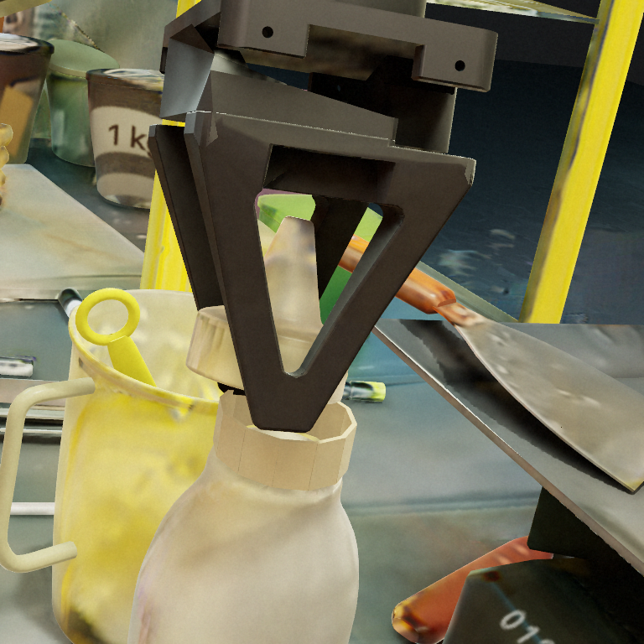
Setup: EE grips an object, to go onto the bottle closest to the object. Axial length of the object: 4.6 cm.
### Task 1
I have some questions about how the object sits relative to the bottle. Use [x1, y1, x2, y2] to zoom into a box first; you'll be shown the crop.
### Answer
[50, 170, 410, 530]
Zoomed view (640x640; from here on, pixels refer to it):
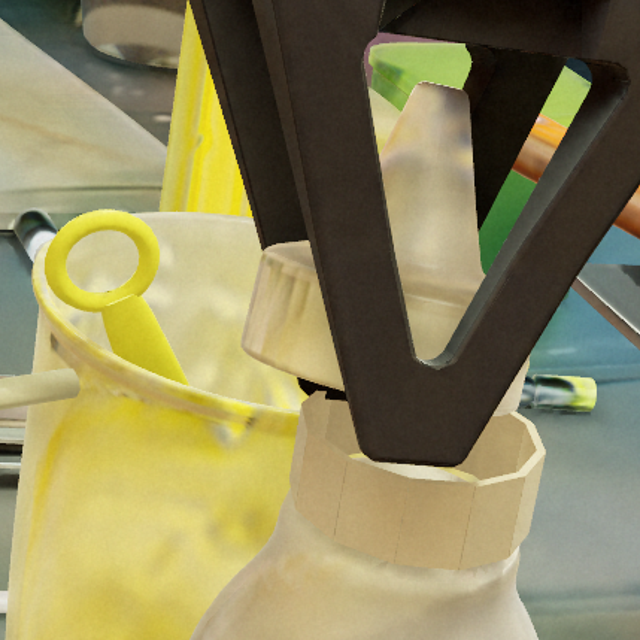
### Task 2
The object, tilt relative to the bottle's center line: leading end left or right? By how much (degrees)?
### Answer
left, 1°
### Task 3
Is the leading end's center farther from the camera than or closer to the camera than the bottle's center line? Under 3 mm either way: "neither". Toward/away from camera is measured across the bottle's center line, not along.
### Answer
closer
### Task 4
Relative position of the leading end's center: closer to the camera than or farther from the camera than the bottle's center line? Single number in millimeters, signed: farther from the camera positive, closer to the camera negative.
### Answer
-11
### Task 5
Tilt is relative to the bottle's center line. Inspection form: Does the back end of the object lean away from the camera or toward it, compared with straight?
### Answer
The back end leans 17° away from the camera.
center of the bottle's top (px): (423, 427)
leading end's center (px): (378, 383)
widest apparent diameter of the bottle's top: 244 px
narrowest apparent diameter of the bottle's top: 104 px
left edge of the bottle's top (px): (302, 405)
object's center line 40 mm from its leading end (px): (429, 123)
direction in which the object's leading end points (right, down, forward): [-0.19, 0.98, 0.07]
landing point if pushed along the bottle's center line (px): (367, 448)
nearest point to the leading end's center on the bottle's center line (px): (435, 365)
